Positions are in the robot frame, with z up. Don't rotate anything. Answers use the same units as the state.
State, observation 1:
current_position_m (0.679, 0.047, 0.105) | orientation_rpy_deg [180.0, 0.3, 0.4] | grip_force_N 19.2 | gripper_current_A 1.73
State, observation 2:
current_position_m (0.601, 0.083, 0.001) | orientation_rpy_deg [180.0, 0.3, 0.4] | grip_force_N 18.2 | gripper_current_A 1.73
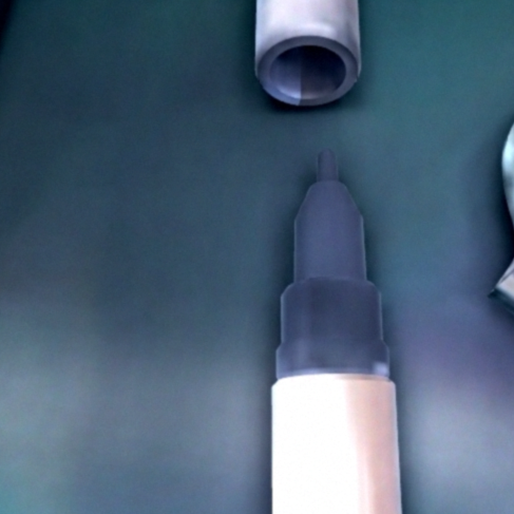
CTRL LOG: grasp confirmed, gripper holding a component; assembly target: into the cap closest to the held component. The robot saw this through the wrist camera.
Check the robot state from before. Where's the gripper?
(0.601, 0.083, 0.001)
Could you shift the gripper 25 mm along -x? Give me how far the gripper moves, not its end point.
(-0.025, 0.000, 0.000)
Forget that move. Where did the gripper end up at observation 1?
(0.679, 0.047, 0.105)
